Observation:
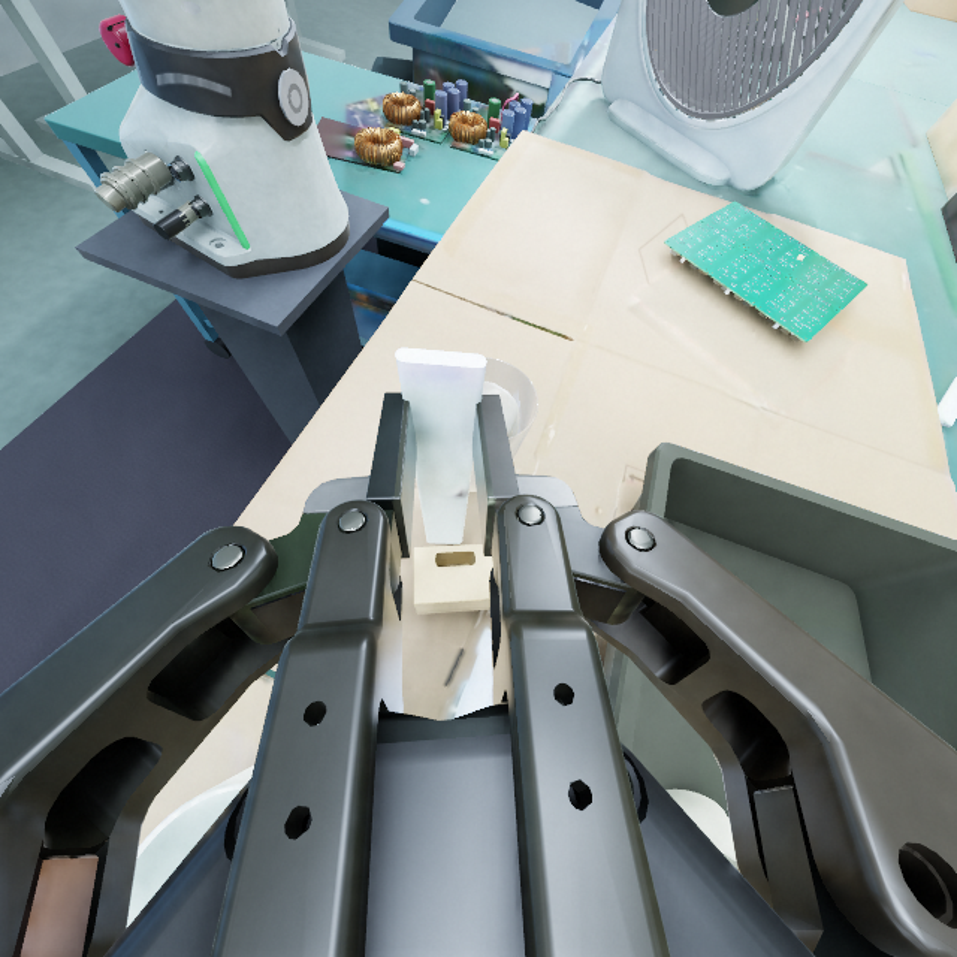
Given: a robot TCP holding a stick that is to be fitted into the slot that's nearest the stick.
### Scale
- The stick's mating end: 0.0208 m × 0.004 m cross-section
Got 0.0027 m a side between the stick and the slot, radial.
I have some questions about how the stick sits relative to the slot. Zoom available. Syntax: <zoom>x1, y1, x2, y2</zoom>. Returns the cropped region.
<zoom>380, 450, 530, 600</zoom>
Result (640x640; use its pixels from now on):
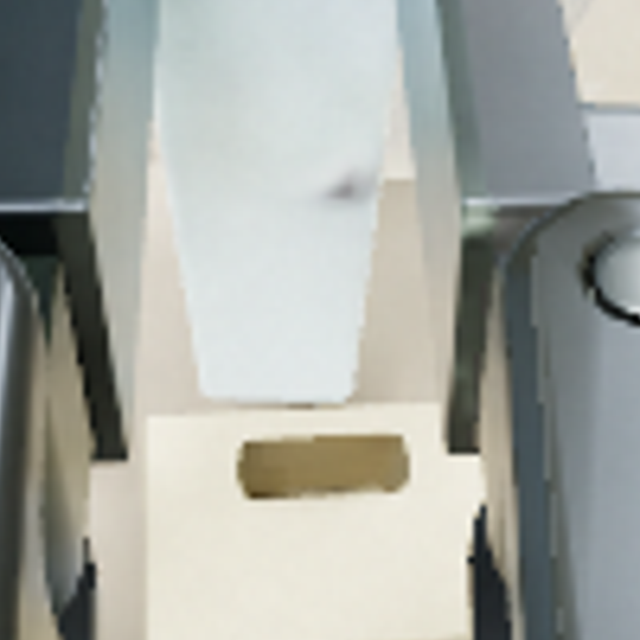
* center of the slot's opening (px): (323, 466)
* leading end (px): (277, 386)
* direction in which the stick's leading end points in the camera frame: [-0.09, 0.42, 0.90]
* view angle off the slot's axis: 13.8°

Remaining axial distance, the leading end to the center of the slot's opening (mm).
Can't tell exactly when looking along the axis: about 11 to 37 mm. A look from the side would help.
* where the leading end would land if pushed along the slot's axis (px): (273, 439)

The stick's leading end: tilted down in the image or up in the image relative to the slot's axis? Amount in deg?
up, 0.8°

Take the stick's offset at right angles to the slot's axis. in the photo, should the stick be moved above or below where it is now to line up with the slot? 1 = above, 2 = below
2

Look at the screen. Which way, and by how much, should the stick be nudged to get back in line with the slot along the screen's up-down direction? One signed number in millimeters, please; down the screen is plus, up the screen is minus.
+3.8 mm

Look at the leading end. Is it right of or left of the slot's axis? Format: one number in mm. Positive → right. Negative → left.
-7.8

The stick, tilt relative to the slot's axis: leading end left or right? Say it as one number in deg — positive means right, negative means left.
0.8
